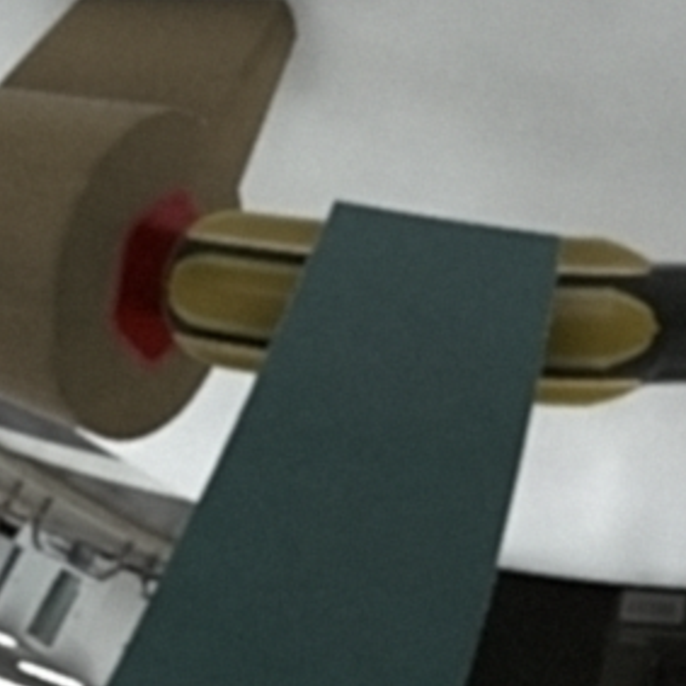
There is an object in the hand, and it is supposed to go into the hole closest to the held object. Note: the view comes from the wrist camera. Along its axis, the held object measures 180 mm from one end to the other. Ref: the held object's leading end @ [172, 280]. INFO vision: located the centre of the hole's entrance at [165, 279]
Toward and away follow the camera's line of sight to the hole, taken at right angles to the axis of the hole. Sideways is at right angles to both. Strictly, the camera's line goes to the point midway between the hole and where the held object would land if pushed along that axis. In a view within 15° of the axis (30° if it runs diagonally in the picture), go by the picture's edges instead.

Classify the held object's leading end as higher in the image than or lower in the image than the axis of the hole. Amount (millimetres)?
higher, 0.2 mm
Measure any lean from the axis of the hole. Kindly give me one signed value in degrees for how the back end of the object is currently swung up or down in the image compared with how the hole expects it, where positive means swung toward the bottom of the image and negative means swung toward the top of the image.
-3°
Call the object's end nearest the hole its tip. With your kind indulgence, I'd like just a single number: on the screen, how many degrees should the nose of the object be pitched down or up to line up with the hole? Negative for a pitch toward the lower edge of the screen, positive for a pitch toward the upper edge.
+3°
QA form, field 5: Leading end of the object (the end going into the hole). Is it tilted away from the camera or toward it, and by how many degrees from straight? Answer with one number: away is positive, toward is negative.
-8°
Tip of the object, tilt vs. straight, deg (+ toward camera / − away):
8°
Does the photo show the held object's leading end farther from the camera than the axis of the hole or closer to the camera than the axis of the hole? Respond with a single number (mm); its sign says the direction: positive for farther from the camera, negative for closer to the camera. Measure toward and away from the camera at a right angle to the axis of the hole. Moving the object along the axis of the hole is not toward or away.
-7.6
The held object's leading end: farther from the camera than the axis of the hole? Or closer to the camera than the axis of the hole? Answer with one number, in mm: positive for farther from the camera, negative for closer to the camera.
-7.6
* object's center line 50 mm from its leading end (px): [568, 321]
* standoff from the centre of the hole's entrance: 5.6 mm
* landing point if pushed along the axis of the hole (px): [137, 271]
